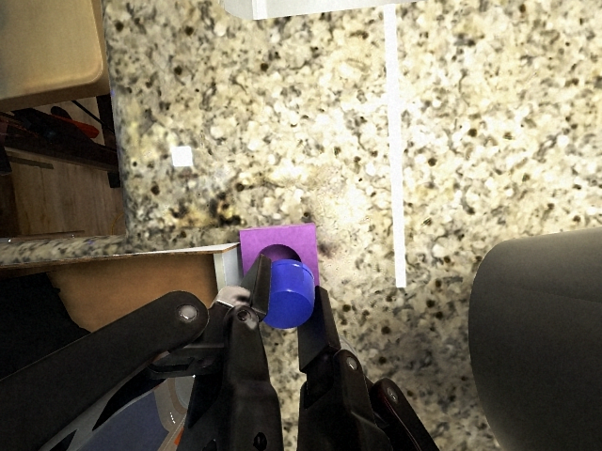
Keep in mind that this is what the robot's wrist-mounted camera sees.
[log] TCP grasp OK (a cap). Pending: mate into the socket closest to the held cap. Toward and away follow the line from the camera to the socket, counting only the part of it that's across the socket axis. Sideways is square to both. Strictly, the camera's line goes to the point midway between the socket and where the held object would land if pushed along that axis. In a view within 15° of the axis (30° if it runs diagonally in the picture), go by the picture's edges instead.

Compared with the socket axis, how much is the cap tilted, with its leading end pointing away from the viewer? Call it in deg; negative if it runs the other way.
-18

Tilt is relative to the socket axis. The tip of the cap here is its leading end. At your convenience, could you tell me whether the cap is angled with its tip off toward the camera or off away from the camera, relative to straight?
Toward

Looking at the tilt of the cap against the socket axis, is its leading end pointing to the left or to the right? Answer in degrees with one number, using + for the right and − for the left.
-13

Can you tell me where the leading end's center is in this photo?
(286, 280)

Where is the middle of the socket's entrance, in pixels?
(277, 268)

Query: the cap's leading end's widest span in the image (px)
56

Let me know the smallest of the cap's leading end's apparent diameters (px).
43

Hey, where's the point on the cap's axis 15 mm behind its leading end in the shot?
(285, 300)

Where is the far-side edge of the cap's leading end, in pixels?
(275, 300)

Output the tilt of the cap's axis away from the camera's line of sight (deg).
40

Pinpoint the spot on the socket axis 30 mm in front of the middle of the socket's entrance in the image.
(269, 283)

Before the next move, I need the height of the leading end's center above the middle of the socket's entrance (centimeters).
1.96

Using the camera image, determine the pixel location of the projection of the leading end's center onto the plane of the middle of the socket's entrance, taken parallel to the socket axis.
(289, 271)
